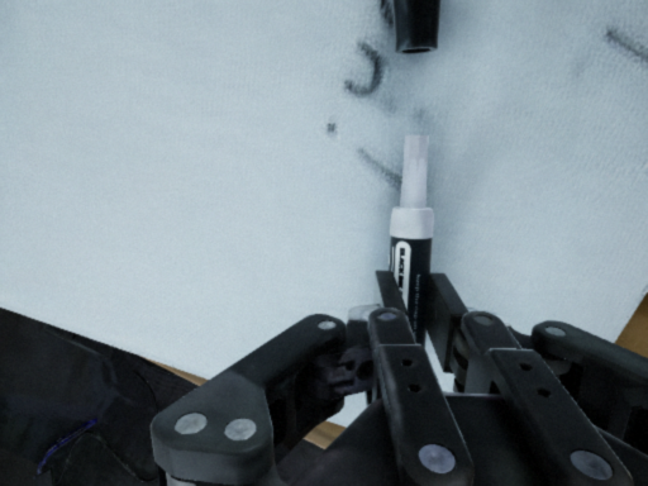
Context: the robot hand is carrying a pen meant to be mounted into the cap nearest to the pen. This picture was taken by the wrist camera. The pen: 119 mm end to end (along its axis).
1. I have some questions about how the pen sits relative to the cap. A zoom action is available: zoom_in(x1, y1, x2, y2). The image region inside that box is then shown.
zoom_in(300, 0, 520, 220)
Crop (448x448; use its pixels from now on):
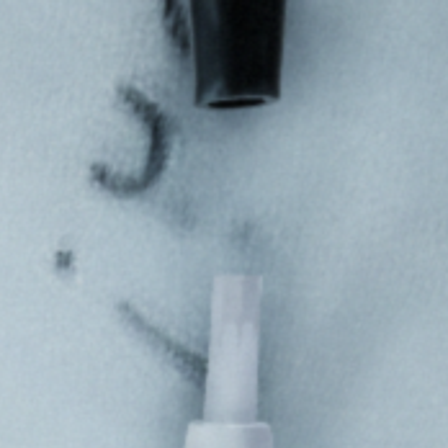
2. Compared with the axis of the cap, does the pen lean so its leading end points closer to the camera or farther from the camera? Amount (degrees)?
Farther, 6 degrees
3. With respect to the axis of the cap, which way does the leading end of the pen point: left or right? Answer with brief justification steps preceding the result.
Leading end at [237, 276]
20 mm back along its center line: [231, 384]
If it were straight, that would be at [235, 383]
The difference has a component of 3.9 px left
At about 5.32 px/mm, that's 3.9 / 5.32 = 0.7 mm
Its rear end leans asin(0.7 / 20) = 2° that way, so its leading end points right
Final answer: Right
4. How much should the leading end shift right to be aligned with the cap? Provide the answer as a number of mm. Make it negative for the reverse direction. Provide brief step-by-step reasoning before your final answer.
Leading end at [237, 276], cap at [236, 103]
Gap along the axis ≈ 30.3 mm
Pushed straight in, it lands at [241, 100]
Its miss has a component of 5.4 px right
Scale that way ≈ 5.74 px/mm
Offset = 5.4 / 5.74 = 0.9 mm
Final answer: -0.9
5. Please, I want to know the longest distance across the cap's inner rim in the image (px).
58 px
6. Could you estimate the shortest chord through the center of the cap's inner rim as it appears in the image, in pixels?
9 px
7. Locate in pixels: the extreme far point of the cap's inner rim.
[236, 107]
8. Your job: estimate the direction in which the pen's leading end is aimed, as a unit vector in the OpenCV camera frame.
[0.02, -0.98, -0.18]
